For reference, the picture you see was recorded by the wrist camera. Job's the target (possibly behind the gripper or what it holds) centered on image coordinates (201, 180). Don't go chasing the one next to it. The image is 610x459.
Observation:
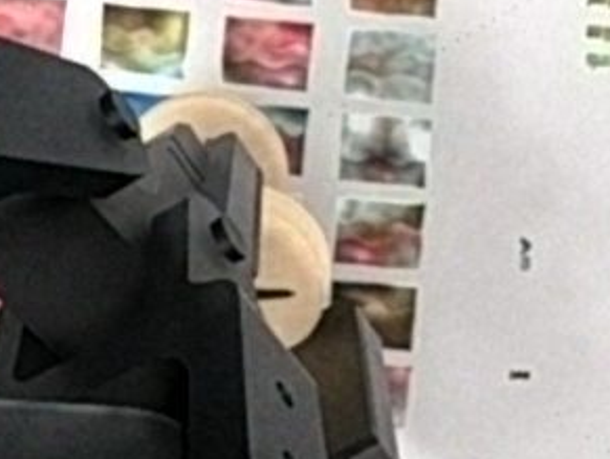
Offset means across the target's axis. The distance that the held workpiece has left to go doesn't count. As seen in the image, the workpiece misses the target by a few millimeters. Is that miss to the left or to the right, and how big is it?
To the right, 6.1 mm
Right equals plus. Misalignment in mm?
6.1 mm
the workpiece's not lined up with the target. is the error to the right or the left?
to the right
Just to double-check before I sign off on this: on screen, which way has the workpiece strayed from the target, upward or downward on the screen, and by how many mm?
Downward, 10.0 mm
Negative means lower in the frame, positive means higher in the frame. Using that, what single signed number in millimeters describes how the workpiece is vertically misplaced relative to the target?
-10.0 mm
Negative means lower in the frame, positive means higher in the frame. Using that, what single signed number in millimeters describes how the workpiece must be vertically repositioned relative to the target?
+10.0 mm
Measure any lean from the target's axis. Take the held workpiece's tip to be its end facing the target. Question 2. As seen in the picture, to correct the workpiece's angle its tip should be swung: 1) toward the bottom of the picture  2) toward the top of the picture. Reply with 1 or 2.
1
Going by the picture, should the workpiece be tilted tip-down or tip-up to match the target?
tip-down
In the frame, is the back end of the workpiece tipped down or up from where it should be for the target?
down
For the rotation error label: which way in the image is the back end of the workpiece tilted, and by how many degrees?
Left, 9°
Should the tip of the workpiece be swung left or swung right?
It should be swung left.
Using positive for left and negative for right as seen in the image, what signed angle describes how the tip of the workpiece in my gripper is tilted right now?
-9°
